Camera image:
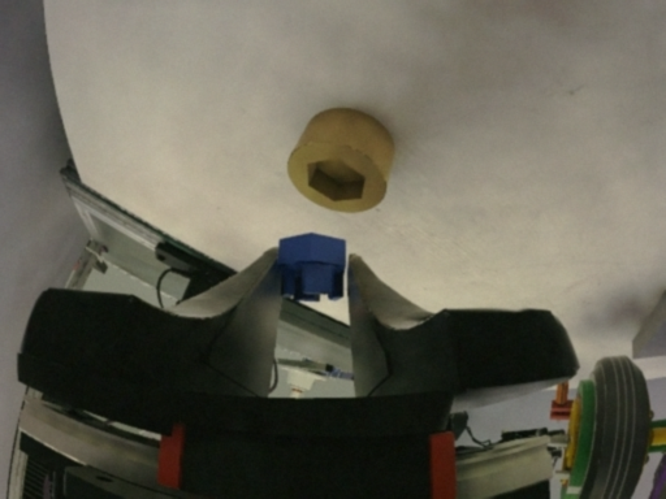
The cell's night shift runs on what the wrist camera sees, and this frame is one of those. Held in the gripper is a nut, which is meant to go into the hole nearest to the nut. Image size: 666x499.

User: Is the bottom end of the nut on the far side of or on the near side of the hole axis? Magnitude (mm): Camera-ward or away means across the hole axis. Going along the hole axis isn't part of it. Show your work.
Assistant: Leading end at [313, 245], hole at [335, 181]
Gap along the axis ≈ 37.9 mm
Pushed straight in, it lands at [335, 184]
Its miss has a component of 2.7 px to the far side
Scale that way ≈ 1.22 px/mm
Offset = 2.7 / 1.22 = 2.2 mm
Answer: far side, 2.2 mm
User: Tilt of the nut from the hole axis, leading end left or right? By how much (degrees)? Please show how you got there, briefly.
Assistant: Leading end at [313, 245]
20 mm back along its center line: [311, 288]
If it were straight, that would be at [299, 284]
The difference has a component of 13.5 px right
At about 2.31 px/mm, that's 13.5 / 2.31 = 5.8 mm
Its back end leans asin(5.8 / 20) = 17° that way, so its leading end points left
Answer: left, 17 degrees
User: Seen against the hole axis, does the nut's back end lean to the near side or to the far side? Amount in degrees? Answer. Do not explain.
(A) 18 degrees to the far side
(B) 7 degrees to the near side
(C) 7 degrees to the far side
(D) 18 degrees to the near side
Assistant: C
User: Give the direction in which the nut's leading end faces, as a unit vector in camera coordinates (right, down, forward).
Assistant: [0.01, -0.95, 0.31]
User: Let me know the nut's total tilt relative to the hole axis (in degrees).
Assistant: 18 degrees
